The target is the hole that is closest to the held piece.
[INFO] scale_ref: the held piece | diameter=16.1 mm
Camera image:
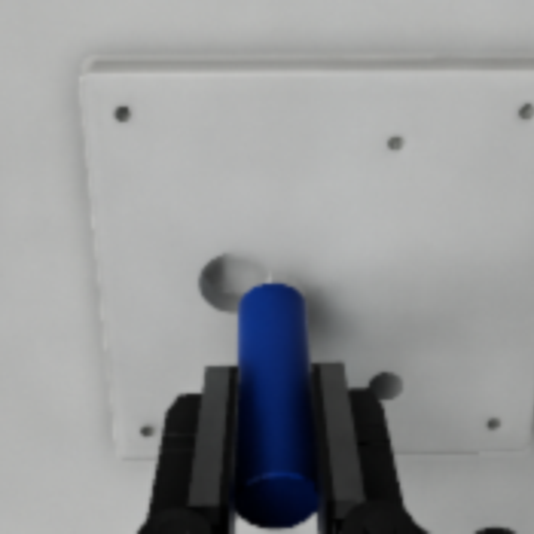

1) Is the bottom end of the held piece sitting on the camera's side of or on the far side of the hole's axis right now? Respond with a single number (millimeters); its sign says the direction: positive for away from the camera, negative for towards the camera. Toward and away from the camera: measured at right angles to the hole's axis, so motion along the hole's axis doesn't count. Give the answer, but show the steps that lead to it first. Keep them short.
Leading end at (272, 307), hole at (235, 284)
Gap along the axis ≈ 5.6 mm
Pushed straight in, it lands at (272, 292)
Its miss has a component of 7.2 px away from the camera
Scale that way ≈ 3.45 px/mm
Offset = 7.2 / 3.45 = 2.1 mm
Answer: 2.1
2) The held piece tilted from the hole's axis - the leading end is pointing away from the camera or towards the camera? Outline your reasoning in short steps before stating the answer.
Leading end at (272, 307)
30 mm back along its center line: (275, 414)
If it were straight, that would be at (270, 403)
The difference has a component of 12.4 px away from the camera
At about 3.86 px/mm, that's 12.4 / 3.86 = 3.2 mm
Its tail end leans asin(3.2 / 30) = 6° that way, so its leading end points towards the camera
Answer: towards
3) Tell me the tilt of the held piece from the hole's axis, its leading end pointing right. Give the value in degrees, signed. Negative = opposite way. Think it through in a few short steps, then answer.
Leading end at (272, 307)
30 mm back along its center line: (275, 414)
If it were straight, that would be at (270, 403)
The difference has a component of 5.7 px right
At about 4.92 px/mm, that's 5.7 / 4.92 = 1.2 mm
Its tail end leans asin(1.2 / 30) = 2° that way, so its leading end points left
Answer: -2
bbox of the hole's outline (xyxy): [199, 253, 271, 313]
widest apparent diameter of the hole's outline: 72 px
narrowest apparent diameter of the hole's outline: 59 px
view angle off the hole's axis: 37°
